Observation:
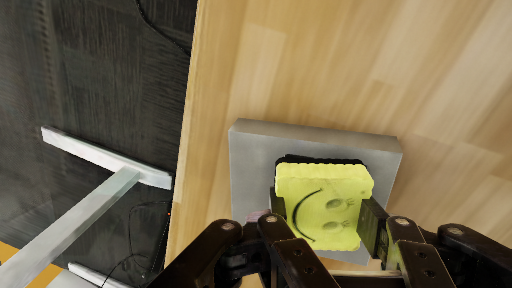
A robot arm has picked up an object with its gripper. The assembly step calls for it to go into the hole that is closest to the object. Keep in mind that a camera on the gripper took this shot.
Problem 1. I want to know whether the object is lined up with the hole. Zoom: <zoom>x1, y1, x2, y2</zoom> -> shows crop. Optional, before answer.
<zoom>220, 70, 390, 240</zoom>
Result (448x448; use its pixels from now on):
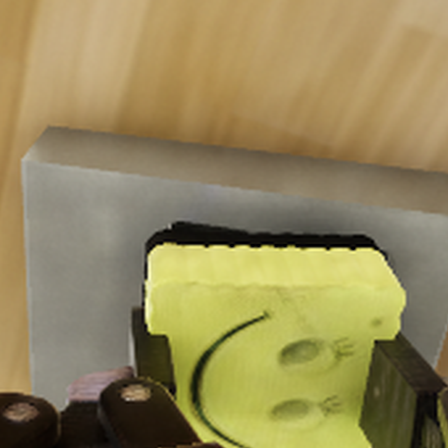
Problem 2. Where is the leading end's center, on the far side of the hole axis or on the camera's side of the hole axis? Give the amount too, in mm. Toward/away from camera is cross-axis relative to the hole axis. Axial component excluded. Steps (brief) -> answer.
Leading end at x=249, y=327, hole at x=263, y=326
Gap along the axis ≈ 13.1 mm
Pushed straight in, it lands at x=253, y=294
Its miss has a component of 30.5 px towards the camera
Scale that way ≈ 3.22 px/mm
Offset = 30.5 / 3.22 = 9.5 mm
Answer: Camera's side, 9.5 mm
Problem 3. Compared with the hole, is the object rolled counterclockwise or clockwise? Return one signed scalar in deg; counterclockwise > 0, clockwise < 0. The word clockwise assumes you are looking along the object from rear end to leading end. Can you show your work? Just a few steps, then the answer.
Across its leading end, its midline runs from x=140, y=324 to x=359, y=330
Matched to the hole, that would run from x=140, y=324 to x=359, y=331
So it's rolled about 0°
Answer: 0
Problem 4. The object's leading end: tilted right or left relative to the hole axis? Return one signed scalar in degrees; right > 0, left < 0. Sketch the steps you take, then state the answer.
Leading end at x=249, y=327
20 mm back along its center line: x=265, y=385
If it were straight, that would be at x=242, y=387
The difference has a component of 22.4 px right
At about 4.95 px/mm, that's 22.4 / 4.95 = 4.5 mm
Its rear end leans asin(4.5 / 20) = 13° that way, so its leading end points left
Answer: -13
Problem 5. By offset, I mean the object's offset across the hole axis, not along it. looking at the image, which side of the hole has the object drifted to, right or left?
left
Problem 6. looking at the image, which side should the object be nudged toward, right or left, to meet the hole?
right
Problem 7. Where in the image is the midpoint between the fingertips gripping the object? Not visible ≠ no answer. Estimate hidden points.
x=252, y=347
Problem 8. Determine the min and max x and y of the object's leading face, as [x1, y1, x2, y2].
[136, 227, 380, 416]
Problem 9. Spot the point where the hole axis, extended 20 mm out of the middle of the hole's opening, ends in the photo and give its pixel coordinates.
x=258, y=381
